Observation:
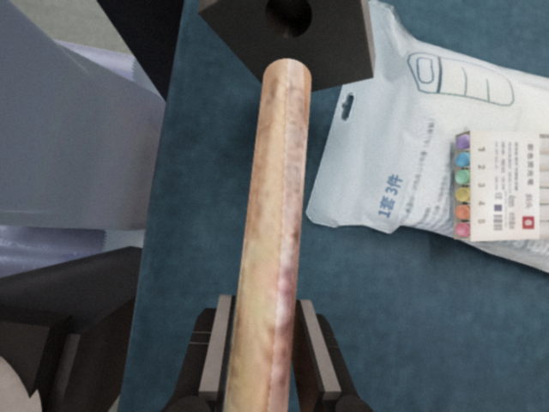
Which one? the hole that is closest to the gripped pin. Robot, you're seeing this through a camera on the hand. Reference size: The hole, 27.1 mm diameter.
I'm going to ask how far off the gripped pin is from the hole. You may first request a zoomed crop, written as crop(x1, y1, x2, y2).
crop(120, 0, 450, 330)
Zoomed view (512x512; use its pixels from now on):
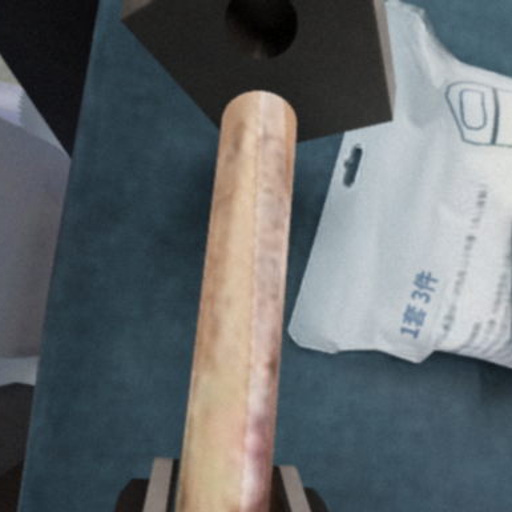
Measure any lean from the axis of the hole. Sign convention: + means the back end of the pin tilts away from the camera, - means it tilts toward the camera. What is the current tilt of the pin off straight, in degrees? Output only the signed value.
-5.8
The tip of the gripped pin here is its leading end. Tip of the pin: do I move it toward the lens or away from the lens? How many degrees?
Toward the lens, 5.8°
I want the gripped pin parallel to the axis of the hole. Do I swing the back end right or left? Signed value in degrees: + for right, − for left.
-1.5
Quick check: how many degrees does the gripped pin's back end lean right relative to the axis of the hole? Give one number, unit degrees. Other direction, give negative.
1.5
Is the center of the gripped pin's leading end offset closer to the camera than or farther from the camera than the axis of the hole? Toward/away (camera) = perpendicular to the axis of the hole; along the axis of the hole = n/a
closer
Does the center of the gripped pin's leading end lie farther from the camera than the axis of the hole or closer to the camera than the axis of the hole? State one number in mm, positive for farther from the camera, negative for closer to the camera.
-6.6
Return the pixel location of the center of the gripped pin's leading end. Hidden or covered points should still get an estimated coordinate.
[259, 119]
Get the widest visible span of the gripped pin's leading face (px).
72 px
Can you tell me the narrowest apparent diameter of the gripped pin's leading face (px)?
57 px
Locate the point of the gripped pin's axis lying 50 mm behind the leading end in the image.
[246, 258]
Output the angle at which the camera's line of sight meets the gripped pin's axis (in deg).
48.1°
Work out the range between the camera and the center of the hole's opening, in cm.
16.2 cm
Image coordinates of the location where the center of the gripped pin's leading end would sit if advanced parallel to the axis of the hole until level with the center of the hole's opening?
[273, 10]
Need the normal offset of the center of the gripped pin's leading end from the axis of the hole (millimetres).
7.6 mm
